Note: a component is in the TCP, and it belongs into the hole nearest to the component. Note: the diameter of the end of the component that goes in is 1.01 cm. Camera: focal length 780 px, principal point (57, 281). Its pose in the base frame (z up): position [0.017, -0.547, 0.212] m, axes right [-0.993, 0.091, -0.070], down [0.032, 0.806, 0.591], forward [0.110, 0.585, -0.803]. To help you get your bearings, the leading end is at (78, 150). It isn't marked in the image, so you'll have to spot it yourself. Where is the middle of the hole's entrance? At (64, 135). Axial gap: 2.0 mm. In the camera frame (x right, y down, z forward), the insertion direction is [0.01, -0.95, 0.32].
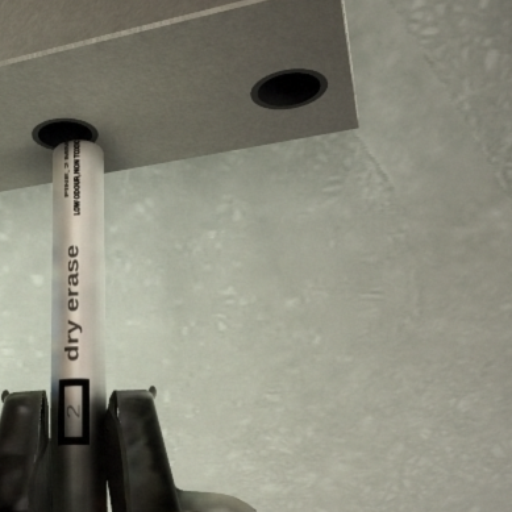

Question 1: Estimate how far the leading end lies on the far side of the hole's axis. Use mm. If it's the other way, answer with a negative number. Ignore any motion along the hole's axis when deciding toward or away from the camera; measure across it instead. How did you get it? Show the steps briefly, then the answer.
Leading end at (78, 150), hole at (64, 135)
Gap along the axis ≈ 2.0 mm
Pushed straight in, it lands at (78, 141)
Its miss has a component of 5.9 px to the far side
Scale that way ≈ 2.44 px/mm
Offset = 5.9 / 2.44 = 2.4 mm
=> 2.4

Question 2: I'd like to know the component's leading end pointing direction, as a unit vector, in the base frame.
[0.00, -0.59, -0.81]

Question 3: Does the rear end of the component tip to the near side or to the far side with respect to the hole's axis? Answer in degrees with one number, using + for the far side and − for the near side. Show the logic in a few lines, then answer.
If it were straight, the component would be seen about 62° from end-on
It's seen about 63° from end-on
Its rear end leans 63 - 62 = 1° to the far side, so its leading end points to the near side
=> 1

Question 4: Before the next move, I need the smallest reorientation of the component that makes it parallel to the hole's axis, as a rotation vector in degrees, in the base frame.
[1, 0, 0]

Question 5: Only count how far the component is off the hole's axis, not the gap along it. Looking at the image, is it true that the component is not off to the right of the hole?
No

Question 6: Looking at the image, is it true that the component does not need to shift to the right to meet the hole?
Yes

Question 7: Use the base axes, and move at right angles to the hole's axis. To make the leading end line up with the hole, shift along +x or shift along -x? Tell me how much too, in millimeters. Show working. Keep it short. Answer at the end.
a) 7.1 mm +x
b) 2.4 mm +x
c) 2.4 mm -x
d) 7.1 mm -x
Move right ≈ -2.7 mm, along [-0.99, 0.09, -0.05]
Move to the far side ≈ -2.4 mm, along [0.10, 0.81, -0.58]
x: -2.7 × -0.99 + -2.4 × 0.1 = 2.4 mm
=> b
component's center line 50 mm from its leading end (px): (78, 397)
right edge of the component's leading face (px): (103, 150)
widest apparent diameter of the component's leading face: 50 px
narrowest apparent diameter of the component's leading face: 23 px
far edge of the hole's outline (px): (65, 148)
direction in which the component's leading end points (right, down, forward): [0.01, -0.95, 0.30]
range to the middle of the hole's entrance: 15.9 cm
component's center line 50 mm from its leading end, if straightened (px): (76, 396)
